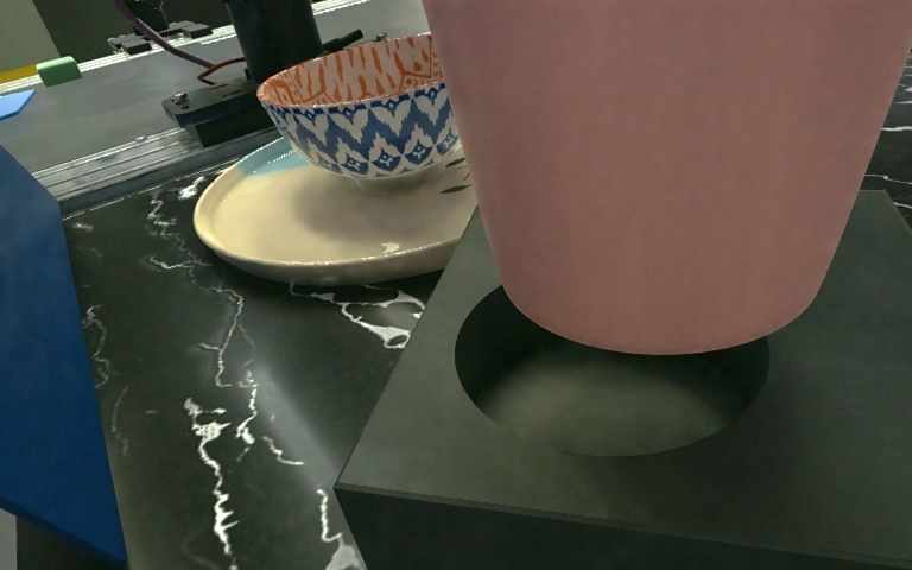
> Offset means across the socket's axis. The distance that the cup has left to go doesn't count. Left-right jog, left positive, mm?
9.7 mm

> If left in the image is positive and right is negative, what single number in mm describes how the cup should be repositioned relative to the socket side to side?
+9.7 mm
